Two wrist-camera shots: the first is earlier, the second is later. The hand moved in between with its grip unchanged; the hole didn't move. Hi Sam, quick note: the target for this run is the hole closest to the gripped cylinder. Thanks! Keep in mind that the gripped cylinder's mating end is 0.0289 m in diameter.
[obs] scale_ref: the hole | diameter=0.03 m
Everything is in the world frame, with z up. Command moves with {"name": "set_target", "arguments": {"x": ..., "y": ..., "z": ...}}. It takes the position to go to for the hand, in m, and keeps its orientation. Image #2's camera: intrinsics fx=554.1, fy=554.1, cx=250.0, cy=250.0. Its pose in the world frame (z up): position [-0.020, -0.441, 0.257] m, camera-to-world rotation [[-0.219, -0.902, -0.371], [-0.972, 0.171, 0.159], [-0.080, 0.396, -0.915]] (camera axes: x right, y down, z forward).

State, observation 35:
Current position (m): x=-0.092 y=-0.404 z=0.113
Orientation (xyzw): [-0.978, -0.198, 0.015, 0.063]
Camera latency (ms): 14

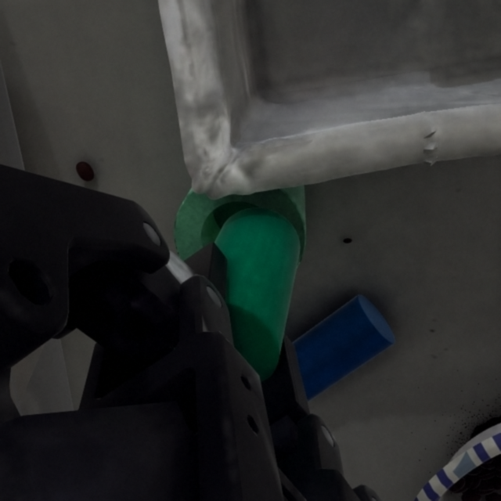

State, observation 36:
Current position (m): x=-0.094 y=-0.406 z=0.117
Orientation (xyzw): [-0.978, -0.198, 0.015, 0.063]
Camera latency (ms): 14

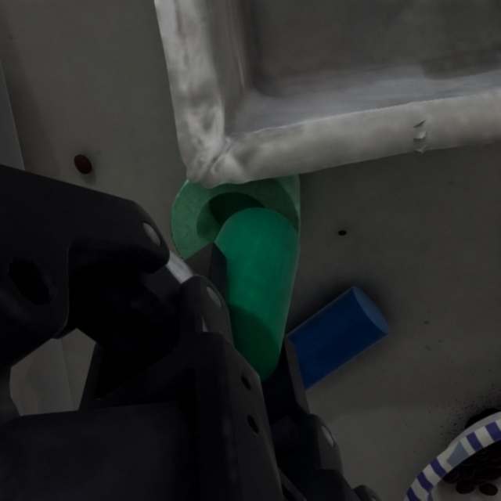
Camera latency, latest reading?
14 ms
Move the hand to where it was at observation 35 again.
{"name": "set_target", "arguments": {"x": -0.092, "y": -0.404, "z": 0.113}}
